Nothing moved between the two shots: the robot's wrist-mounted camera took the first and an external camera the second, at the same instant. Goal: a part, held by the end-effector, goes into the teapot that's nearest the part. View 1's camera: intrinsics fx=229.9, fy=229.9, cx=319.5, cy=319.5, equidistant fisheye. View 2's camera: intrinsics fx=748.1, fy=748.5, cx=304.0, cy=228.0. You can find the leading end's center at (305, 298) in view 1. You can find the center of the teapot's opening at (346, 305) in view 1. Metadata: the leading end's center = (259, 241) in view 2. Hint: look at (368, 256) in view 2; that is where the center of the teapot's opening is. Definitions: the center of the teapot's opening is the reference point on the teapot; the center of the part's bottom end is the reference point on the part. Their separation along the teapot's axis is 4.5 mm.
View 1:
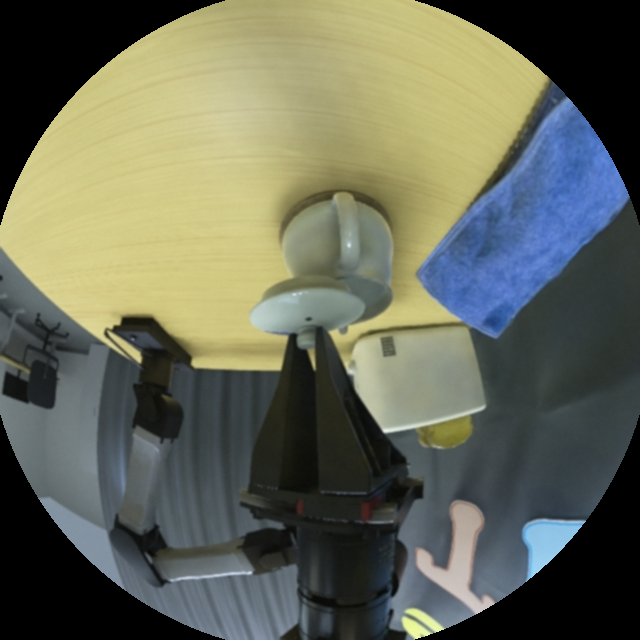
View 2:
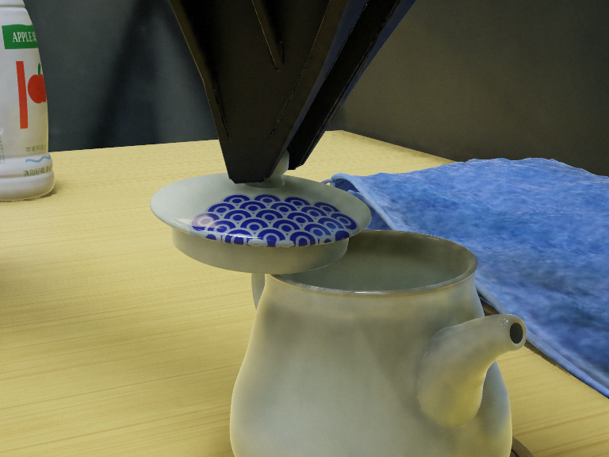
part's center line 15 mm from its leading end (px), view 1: (308, 323)
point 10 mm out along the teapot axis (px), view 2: (368, 223)
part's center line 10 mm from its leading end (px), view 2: (261, 209)
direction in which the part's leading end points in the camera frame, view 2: [-0.08, 0.94, 0.32]
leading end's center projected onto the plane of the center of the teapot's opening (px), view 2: (260, 256)
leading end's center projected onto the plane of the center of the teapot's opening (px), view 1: (305, 292)

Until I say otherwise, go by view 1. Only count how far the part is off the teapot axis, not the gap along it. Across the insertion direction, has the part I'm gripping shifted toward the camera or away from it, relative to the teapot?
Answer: It has shifted toward the camera.

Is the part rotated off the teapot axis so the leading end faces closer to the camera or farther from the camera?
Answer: closer

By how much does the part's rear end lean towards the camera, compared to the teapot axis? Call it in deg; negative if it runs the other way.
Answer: -7

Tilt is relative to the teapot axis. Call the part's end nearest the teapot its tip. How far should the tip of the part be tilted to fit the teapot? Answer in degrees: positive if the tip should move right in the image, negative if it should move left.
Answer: +2°

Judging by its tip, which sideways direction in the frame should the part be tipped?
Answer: Right
